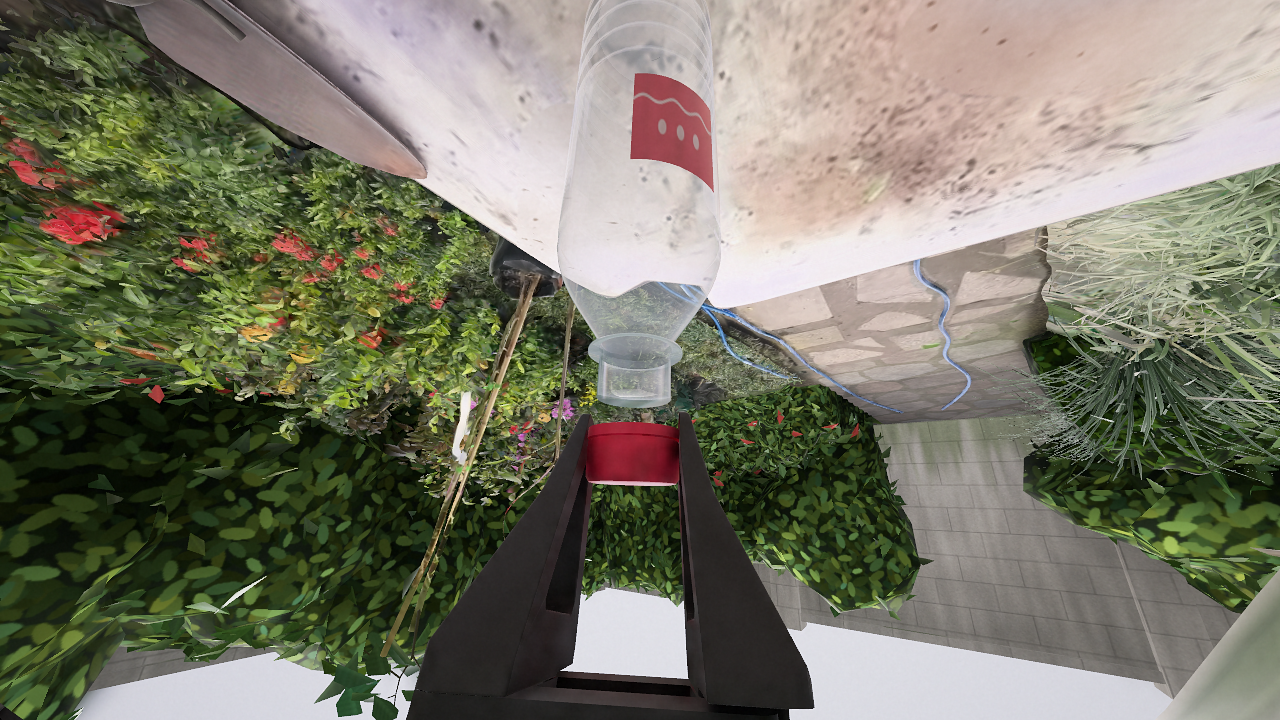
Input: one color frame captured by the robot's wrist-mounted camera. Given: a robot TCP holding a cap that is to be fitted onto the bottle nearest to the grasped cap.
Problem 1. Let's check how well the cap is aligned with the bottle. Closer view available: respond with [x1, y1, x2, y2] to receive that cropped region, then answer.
[550, 390, 690, 530]
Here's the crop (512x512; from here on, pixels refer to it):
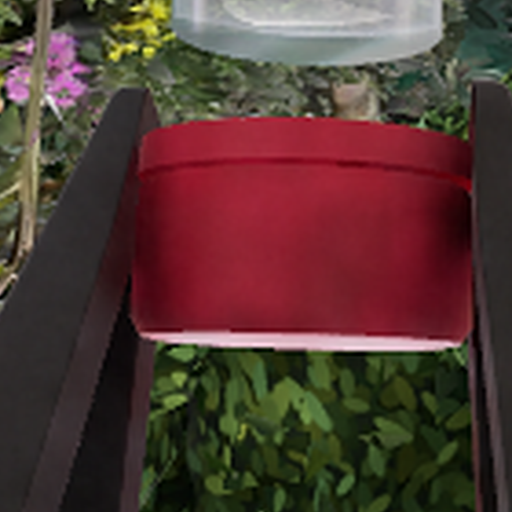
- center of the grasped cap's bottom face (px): (306, 147)
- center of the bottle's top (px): (305, 33)
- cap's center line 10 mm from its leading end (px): (303, 254)
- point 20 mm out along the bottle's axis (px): (297, 255)
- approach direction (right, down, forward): [0.03, -0.94, 0.35]
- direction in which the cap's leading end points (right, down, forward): [0.03, -0.94, 0.33]
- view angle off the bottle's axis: 75 deg
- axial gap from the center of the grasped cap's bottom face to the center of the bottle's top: 8.8 mm
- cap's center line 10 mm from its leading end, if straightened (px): (302, 254)
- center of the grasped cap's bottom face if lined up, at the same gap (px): (301, 128)
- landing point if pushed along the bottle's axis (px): (310, 57)

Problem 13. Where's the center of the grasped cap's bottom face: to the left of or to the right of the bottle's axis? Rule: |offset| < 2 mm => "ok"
ok

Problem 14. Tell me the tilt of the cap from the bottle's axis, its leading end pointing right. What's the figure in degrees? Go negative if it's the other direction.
0

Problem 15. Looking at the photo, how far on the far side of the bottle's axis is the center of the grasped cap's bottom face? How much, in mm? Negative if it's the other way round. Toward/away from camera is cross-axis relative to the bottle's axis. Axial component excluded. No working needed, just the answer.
9.4
